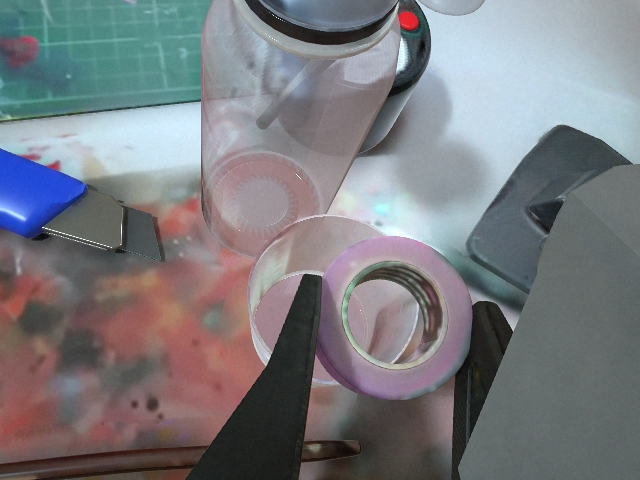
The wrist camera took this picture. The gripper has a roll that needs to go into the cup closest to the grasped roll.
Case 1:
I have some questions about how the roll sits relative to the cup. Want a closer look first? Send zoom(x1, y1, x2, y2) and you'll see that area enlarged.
zoom(170, 110, 540, 480)
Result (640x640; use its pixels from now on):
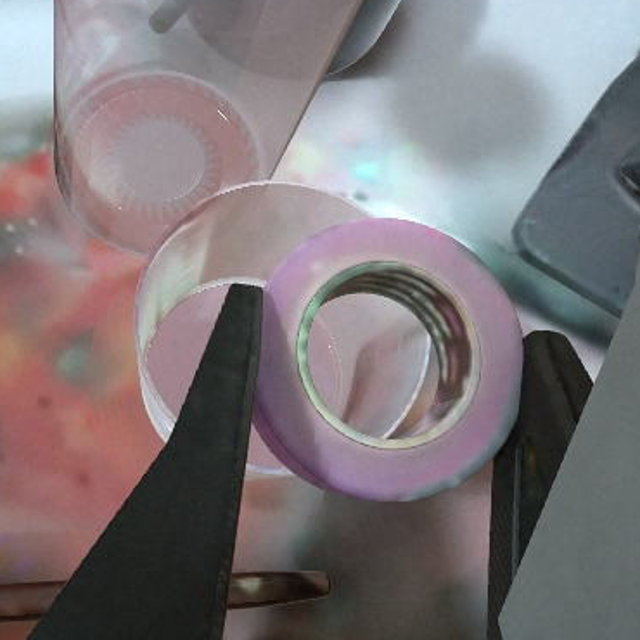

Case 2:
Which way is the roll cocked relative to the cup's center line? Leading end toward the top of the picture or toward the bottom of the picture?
up

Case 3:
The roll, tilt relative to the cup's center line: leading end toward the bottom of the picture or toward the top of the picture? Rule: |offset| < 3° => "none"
up

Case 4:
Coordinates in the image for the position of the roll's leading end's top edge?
(362, 244)

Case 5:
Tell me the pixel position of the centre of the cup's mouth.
(286, 319)

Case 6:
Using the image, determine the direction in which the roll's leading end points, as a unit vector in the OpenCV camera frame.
[-0.10, 0.27, 0.96]

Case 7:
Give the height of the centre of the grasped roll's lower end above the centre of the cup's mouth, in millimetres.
10.4 mm

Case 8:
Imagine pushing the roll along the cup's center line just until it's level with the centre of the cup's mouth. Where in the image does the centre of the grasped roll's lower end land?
(349, 378)

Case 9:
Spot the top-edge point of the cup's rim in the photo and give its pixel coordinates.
(284, 183)

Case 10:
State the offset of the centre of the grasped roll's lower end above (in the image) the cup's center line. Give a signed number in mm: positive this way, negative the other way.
-10.4

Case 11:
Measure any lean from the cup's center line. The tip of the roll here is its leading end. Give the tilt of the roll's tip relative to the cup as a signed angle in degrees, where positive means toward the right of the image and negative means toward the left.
+3.7°

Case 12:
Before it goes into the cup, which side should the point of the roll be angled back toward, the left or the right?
It should be angled back toward the left.

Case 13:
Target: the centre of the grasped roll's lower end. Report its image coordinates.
(365, 366)

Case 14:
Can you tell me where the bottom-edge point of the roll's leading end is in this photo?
(368, 499)

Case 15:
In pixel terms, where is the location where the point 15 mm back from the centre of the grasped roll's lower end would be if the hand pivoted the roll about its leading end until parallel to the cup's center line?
(392, 346)

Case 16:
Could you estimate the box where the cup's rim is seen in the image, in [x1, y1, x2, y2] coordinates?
[138, 183, 426, 468]

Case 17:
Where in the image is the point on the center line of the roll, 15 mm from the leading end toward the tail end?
(386, 354)

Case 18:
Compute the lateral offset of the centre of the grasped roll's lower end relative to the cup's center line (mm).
15.5 mm
